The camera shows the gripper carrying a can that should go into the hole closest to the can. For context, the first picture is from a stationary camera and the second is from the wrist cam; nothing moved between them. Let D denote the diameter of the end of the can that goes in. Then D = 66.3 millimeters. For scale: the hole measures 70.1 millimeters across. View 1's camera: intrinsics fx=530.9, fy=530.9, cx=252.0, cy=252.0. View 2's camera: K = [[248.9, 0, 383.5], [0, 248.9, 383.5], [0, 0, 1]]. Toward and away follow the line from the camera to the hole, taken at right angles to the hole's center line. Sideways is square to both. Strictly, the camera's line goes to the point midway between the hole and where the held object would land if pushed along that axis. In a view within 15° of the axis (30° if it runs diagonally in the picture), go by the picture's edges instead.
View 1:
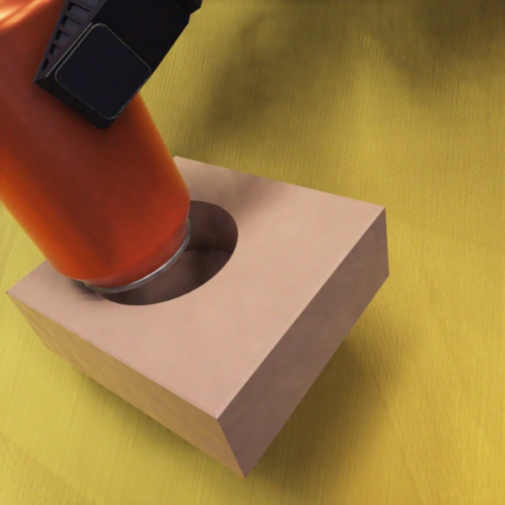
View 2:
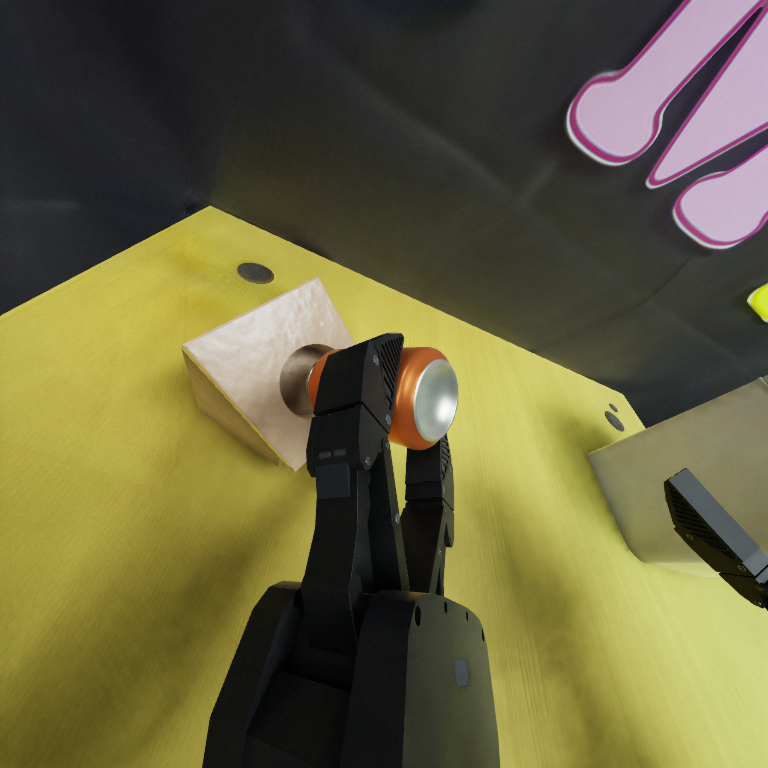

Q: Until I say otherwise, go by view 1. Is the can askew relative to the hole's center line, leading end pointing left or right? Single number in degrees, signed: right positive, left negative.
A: 6
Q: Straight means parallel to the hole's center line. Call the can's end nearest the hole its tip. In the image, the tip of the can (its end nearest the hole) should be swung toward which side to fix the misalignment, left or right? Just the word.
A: left
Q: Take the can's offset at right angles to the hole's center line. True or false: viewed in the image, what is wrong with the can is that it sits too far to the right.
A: False
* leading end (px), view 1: (136, 248)
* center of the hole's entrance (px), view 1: (162, 247)
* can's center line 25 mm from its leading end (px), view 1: (108, 206)
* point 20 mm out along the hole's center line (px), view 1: (148, 213)
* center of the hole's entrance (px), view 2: (319, 382)
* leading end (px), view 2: (331, 384)
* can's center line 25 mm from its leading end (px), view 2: (348, 387)
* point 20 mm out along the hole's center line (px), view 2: (329, 383)
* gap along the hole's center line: 3.1 mm
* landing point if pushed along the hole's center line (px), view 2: (330, 384)
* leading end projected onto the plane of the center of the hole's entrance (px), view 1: (138, 253)
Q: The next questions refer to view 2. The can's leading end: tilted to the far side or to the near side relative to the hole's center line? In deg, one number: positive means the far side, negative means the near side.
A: -7
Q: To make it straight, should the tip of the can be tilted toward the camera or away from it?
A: The tip should be tilted 7° away from the camera.
